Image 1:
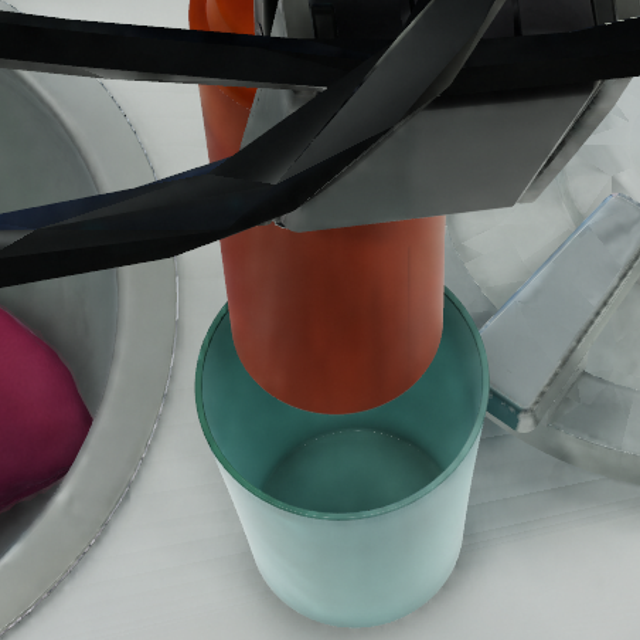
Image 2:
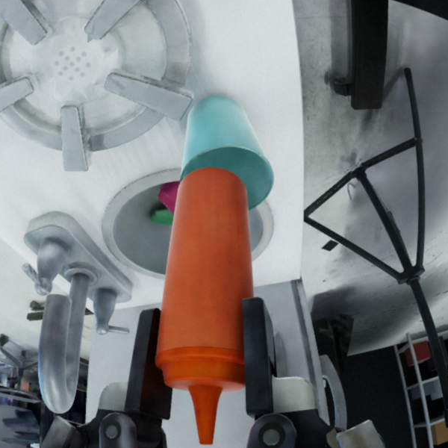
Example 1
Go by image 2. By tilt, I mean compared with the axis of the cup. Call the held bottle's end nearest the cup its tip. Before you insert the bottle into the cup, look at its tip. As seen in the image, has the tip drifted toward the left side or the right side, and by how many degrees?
The right side, 5 degrees

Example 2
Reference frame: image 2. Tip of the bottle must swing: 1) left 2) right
1

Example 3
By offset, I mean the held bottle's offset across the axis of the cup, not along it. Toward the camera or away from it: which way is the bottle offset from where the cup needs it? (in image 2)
Away

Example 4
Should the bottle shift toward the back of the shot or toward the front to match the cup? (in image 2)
Toward the front

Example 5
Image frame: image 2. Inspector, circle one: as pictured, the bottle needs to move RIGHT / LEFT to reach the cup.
Right

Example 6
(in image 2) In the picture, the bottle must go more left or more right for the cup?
More right

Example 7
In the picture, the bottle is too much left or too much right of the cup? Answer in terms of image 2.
Too much left
